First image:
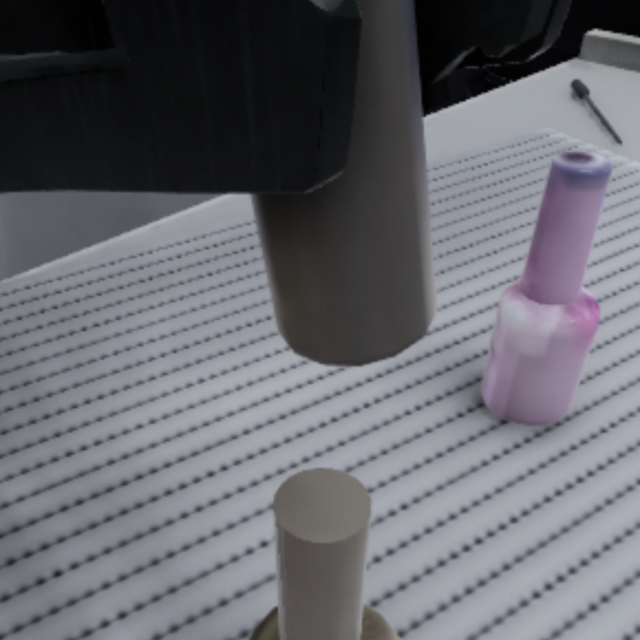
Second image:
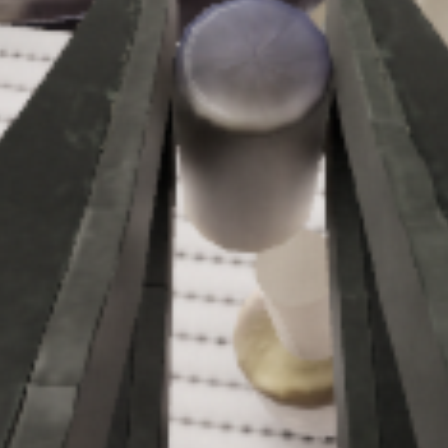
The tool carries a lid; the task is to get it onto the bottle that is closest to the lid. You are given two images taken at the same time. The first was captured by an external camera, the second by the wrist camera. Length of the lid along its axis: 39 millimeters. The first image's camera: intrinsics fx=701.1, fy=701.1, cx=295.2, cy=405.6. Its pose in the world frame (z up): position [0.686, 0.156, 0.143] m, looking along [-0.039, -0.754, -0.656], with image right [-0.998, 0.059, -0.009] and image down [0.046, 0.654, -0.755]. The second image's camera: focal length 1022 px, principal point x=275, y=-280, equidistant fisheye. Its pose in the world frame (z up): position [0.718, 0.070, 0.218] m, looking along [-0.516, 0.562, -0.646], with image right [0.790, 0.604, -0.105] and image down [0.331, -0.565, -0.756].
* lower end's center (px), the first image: x=357, y=320
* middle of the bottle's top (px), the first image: x=322, y=503
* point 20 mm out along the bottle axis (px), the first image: x=325, y=372
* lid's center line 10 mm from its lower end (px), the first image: x=344, y=229
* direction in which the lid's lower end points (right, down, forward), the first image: [0.17, 0.73, 0.66]
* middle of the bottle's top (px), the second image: x=296, y=265
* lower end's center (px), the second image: x=248, y=194
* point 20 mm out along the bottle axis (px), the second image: x=281, y=214
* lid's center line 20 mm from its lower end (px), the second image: x=250, y=135
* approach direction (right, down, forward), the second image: [0.11, 0.76, 0.65]
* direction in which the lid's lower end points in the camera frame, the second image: [-0.03, 0.70, 0.71]
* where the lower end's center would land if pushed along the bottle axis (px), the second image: x=271, y=262
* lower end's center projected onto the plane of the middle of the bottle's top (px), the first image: x=347, y=492

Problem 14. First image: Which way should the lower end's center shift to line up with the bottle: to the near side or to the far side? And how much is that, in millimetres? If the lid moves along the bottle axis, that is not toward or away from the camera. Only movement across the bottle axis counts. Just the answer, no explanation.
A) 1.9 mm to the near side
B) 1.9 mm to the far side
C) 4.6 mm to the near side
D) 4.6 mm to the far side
A

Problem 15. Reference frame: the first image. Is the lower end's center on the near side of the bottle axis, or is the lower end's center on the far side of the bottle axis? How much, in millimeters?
1.9 mm to the far side

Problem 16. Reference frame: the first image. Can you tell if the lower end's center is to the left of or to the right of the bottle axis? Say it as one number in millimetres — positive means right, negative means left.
3.0

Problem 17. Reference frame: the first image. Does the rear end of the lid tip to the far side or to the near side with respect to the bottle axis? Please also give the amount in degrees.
2.1 deg to the near side

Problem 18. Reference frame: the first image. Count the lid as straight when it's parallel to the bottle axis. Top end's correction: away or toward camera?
away

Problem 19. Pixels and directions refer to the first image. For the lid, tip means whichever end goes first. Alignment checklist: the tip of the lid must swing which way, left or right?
left

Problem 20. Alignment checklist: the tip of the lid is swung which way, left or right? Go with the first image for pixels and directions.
right

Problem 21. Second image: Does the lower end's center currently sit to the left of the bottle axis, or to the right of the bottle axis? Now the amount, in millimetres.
3.1 mm left

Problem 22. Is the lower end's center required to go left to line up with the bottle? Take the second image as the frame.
no

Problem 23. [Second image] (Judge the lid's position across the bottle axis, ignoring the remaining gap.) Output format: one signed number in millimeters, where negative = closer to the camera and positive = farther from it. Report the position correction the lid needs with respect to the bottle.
-1.6

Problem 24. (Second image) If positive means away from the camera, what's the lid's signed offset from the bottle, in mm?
+1.6 mm
